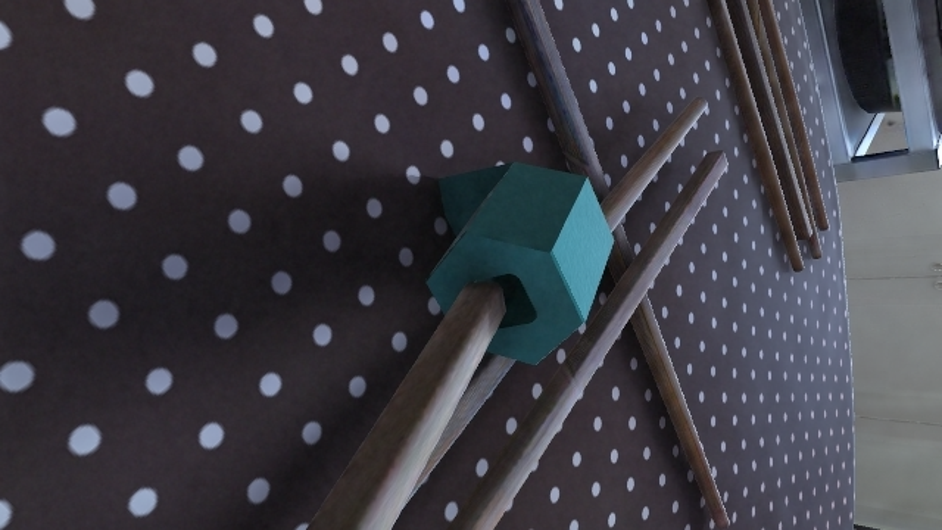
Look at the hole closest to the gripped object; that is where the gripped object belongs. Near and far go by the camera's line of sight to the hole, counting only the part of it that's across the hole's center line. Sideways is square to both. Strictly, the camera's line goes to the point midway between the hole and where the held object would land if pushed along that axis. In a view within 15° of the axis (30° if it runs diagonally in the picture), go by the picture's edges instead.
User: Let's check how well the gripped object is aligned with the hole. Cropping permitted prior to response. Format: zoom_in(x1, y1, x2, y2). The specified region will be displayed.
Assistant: zoom_in(360, 190, 600, 430)
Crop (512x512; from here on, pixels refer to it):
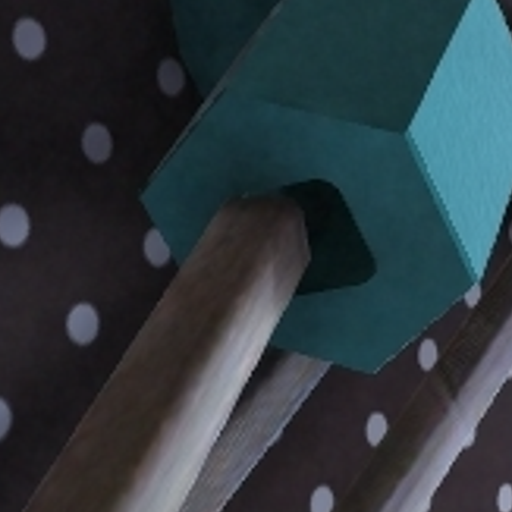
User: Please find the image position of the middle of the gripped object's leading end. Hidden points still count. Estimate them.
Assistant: (268, 228)
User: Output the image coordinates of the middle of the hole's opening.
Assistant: (301, 240)
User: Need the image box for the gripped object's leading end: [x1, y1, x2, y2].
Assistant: [222, 191, 314, 265]
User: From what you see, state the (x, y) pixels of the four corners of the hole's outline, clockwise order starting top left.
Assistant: (219, 200), (332, 174), (385, 280), (273, 300)
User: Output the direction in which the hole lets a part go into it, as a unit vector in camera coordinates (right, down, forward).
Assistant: [0.35, -0.54, 0.77]
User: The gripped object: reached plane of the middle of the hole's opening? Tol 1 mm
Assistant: Yes
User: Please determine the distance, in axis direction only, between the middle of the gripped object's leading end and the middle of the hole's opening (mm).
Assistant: 0.3
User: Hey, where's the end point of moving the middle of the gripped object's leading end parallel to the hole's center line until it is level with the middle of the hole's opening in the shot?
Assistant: (269, 226)
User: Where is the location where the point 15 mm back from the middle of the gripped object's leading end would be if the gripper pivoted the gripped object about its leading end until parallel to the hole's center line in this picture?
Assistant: (197, 354)
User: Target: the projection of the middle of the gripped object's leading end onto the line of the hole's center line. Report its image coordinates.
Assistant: (300, 242)
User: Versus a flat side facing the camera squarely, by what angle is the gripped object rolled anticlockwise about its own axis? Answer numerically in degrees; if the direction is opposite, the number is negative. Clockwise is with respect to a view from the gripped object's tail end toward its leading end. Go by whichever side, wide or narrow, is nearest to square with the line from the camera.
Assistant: 35
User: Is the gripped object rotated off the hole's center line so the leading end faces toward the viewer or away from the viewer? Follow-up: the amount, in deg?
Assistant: 4° away
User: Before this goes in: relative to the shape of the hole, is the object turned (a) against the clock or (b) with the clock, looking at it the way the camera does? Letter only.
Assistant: b
